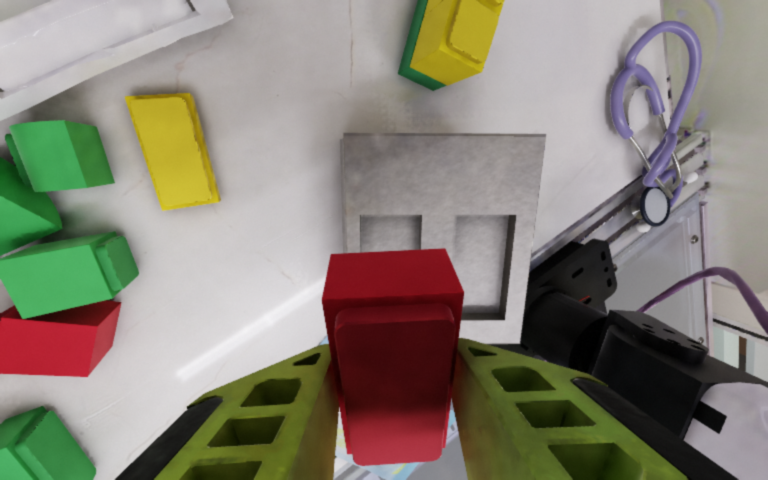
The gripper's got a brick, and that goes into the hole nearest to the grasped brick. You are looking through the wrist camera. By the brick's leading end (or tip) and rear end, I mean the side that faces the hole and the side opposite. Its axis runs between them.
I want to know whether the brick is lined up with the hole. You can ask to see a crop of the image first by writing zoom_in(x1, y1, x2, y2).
zoom_in(180, 100, 560, 480)
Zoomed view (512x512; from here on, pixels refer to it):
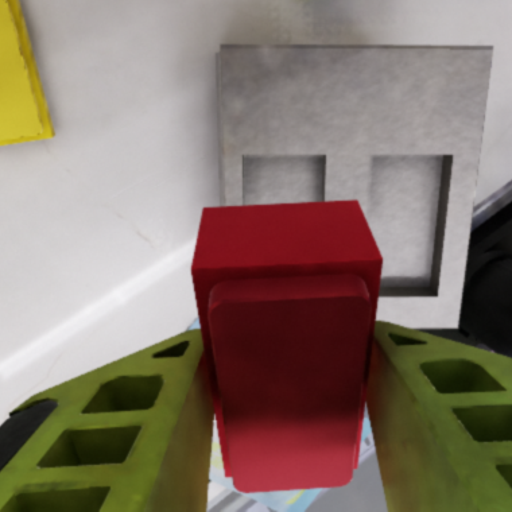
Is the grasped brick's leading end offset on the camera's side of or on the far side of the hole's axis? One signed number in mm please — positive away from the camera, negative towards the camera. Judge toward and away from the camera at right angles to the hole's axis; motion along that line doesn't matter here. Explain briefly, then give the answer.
Leading end at (283, 316), hole at (283, 229)
Gap along the axis ≈ 88.0 mm
Pushed straight in, it lands at (276, 209)
Its miss has a component of 20.7 px towards the camera
Scale that way ≈ 2.11 px/mm
Offset = 20.7 / 2.11 = 9.8 mm
Answer: -9.8
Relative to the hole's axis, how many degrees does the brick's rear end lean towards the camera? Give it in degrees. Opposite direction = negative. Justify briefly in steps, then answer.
If it were straight, the brick would be seen about 31° from end-on
It's seen about 46° from end-on
Its rear end leans 46 - 31 = 15° away from the camera, so its leading end points towards the camera
Answer: -15
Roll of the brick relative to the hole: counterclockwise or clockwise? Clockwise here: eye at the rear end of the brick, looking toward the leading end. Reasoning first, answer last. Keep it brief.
Across its leading end, its midline runs from (217, 320) to (349, 312)
Matched to the hole, that would run from (217, 318) to (349, 314)
So it's rolled about 2° counterclockwise
Answer: Counterclockwise
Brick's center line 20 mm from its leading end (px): (290, 392)
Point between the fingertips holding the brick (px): (285, 337)
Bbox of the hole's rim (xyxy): [242, 154, 326, 298]
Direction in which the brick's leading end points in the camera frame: [-0.05, -0.49, 0.87]
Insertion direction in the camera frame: [-0.02, -0.25, 0.97]
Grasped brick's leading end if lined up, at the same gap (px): (296, 350)
